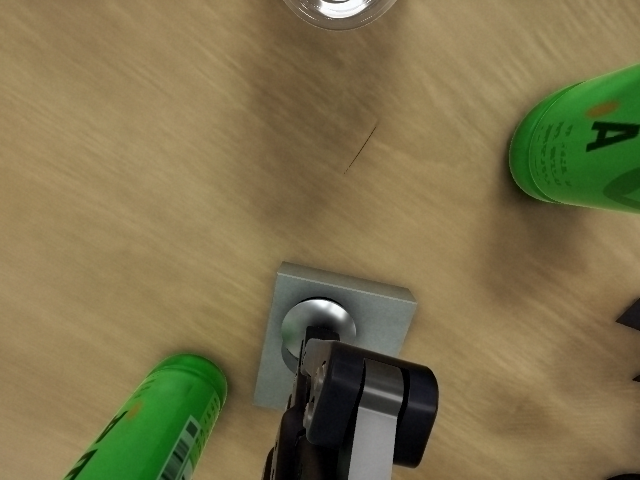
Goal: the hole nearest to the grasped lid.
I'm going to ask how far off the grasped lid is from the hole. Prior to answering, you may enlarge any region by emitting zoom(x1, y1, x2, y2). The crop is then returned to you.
zoom(240, 230, 440, 430)
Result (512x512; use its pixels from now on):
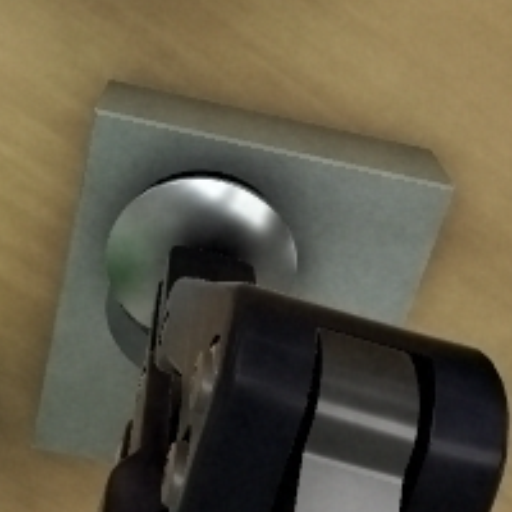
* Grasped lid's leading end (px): (201, 244)
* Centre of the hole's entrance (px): (198, 312)
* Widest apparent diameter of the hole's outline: 187 px
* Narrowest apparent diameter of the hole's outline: 155 px
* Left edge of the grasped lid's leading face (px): (119, 239)
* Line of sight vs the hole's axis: 41 deg
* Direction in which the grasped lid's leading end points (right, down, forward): [0.02, -0.27, 0.96]
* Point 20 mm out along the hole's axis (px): (195, 367)
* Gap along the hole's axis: 1 mm
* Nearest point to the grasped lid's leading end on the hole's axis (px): (198, 316)
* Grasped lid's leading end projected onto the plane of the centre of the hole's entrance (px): (202, 240)
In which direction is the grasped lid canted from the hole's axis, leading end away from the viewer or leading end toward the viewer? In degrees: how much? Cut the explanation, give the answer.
Away, 1 deg
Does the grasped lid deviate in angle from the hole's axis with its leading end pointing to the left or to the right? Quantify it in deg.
Left, 1 deg
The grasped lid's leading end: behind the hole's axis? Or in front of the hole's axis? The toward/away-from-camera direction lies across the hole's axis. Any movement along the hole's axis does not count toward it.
In front
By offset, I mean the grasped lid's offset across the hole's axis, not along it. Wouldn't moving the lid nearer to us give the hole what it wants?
No
